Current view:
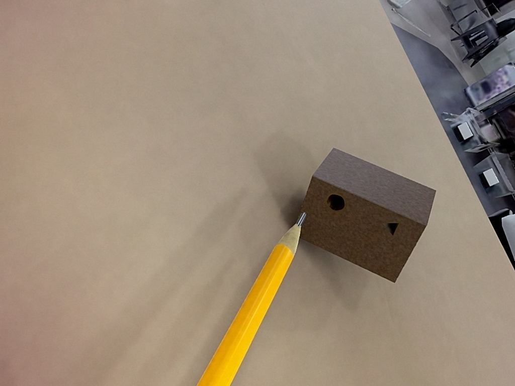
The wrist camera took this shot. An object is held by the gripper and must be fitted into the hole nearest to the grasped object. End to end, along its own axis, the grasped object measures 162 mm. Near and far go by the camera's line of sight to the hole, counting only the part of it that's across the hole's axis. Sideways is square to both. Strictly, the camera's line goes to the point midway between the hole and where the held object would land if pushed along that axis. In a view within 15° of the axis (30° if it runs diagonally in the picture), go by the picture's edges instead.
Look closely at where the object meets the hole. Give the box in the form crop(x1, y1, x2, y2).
crop(250, 160, 350, 260)
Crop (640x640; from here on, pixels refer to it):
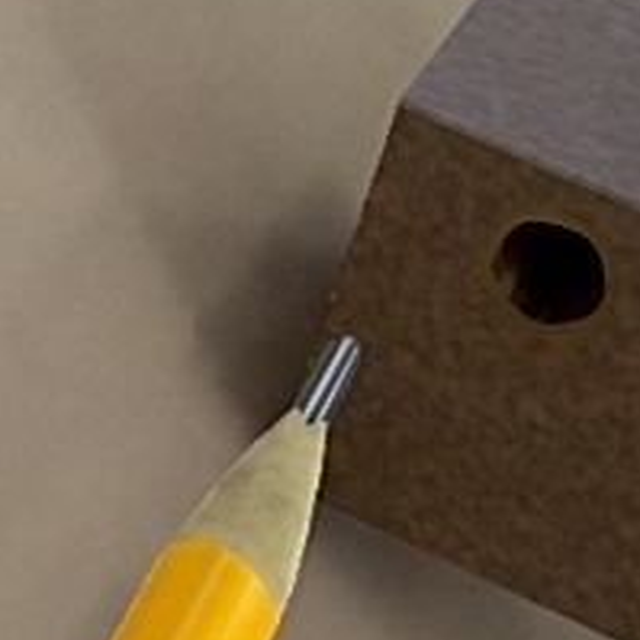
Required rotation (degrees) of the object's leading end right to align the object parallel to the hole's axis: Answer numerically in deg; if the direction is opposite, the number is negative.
3.9
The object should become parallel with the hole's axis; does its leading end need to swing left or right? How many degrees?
3.9 deg right
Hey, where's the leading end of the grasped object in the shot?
[350, 341]
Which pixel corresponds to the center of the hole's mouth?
[549, 273]
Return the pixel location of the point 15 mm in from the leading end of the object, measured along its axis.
[274, 484]
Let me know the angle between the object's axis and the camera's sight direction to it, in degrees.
36.2
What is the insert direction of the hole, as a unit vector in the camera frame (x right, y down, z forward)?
[0.42, -0.45, 0.79]
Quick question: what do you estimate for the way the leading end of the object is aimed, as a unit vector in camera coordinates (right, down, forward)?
[0.36, -0.49, 0.80]
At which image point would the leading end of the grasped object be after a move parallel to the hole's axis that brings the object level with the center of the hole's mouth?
[436, 215]
